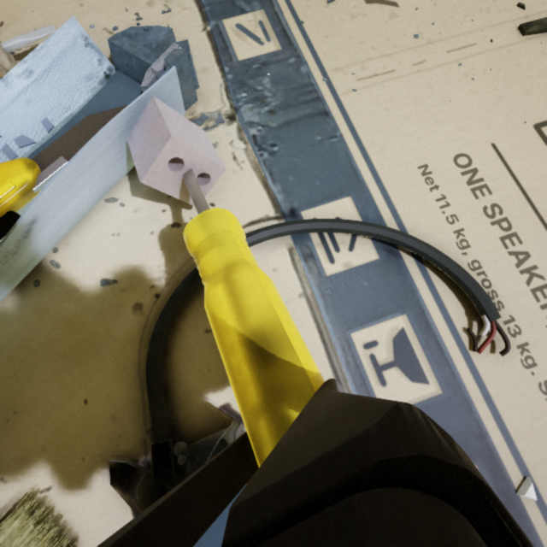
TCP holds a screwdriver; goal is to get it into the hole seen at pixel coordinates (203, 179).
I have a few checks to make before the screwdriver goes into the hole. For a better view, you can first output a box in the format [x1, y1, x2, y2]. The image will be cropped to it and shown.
[130, 120, 230, 220]
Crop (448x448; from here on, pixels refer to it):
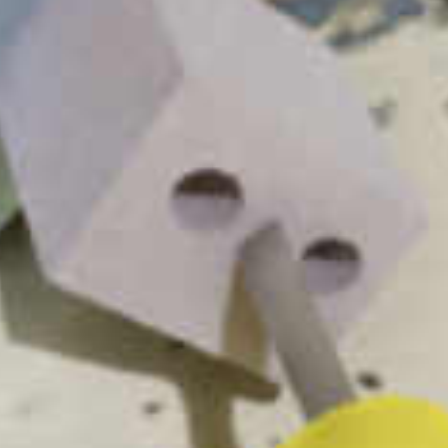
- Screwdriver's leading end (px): (256, 234)
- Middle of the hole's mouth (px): (329, 267)
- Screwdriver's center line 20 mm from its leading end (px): (299, 334)
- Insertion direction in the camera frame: [-0.41, -0.74, 0.54]
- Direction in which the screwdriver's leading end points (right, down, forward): [-0.39, -0.74, 0.55]
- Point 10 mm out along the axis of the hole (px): (352, 314)
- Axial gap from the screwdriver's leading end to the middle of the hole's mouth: 0 mm
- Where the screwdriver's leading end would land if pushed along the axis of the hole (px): (255, 233)
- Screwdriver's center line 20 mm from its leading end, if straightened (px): (302, 335)

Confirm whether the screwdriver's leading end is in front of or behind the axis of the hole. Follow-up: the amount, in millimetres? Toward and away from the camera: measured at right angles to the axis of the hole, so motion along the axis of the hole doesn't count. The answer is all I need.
In front, 9 mm

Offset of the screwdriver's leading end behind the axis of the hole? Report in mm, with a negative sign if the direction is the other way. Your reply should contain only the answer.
-9

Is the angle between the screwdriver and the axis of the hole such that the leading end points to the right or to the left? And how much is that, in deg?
Right, 1 degree
